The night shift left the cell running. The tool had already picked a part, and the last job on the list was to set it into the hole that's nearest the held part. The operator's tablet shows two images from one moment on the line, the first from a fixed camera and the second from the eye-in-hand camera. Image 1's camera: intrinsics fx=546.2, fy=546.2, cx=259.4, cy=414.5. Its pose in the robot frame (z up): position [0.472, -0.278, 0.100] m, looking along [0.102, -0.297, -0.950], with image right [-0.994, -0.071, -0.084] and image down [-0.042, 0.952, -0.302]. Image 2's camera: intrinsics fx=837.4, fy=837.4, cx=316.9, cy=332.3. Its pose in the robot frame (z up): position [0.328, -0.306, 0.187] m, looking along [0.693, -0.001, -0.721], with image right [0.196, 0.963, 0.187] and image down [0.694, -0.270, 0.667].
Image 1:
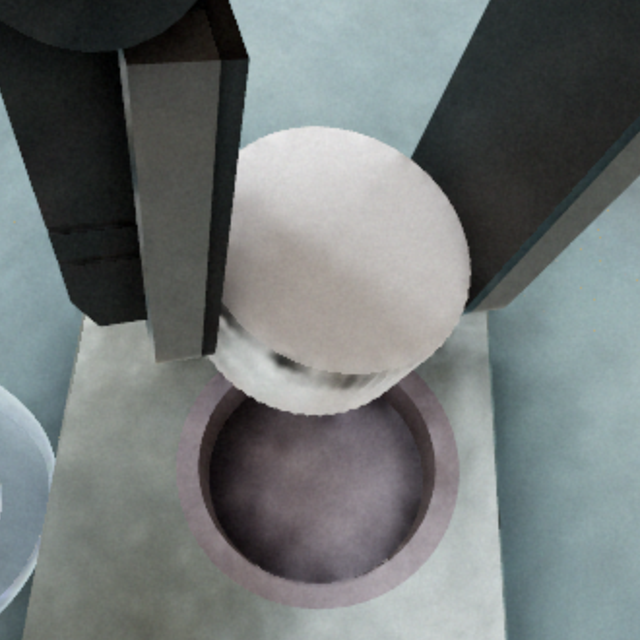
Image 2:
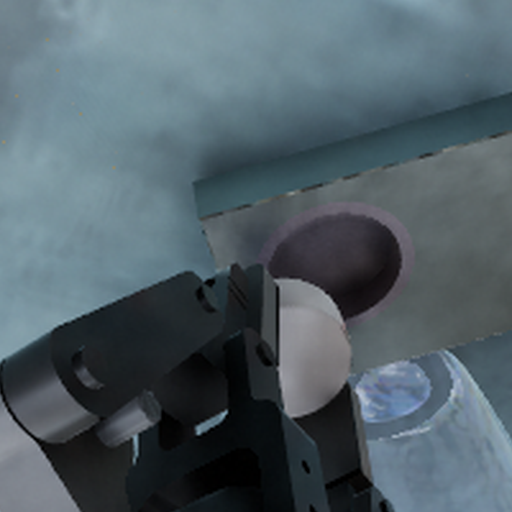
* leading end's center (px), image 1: [305, 306]
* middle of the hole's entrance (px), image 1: [314, 460]
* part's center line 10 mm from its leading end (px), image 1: [326, 268]
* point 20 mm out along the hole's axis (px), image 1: [316, 422]
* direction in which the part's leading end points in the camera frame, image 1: [-0.17, 0.27, 0.95]
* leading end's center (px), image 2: [280, 333]
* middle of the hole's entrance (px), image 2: [335, 270]
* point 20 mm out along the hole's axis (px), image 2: [351, 320]
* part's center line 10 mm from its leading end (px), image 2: [284, 352]
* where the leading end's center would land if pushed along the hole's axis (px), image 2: [271, 295]
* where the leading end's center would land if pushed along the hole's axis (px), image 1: [305, 352]

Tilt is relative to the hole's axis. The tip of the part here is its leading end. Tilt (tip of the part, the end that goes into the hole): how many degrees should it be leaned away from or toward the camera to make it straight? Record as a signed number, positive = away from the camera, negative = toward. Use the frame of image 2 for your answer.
-15°

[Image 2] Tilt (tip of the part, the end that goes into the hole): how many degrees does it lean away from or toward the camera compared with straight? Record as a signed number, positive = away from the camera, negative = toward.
15°

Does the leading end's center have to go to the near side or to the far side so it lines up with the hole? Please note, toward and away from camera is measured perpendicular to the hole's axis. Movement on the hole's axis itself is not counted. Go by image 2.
near side

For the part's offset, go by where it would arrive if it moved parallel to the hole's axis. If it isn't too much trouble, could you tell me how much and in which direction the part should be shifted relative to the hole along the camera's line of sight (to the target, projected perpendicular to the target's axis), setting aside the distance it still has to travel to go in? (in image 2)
2 mm toward the camera

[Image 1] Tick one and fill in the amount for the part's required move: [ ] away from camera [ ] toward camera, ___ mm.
Toward camera, 18 mm

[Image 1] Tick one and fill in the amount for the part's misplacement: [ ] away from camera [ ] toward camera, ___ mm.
Away from camera, 18 mm
